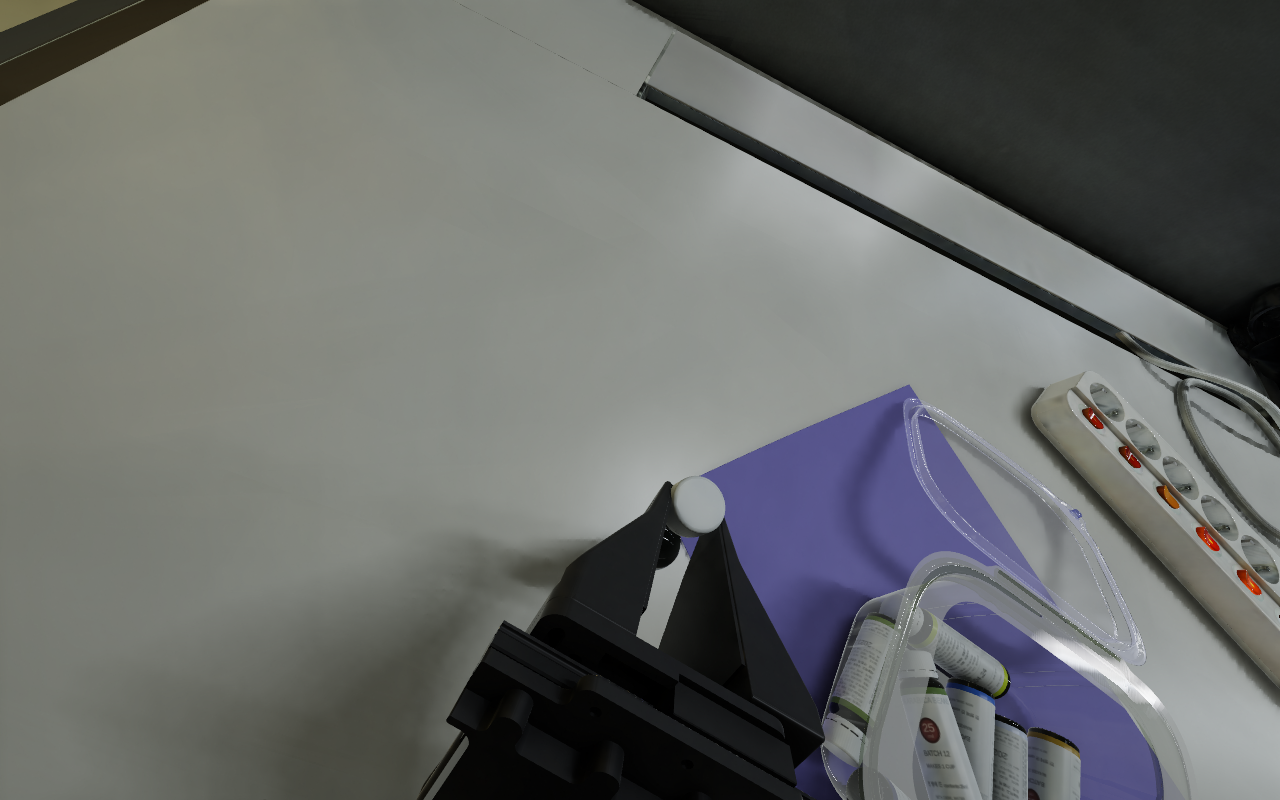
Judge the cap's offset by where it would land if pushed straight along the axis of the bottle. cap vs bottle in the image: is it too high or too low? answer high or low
high

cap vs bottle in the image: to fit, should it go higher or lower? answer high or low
low

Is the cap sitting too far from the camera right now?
Yes
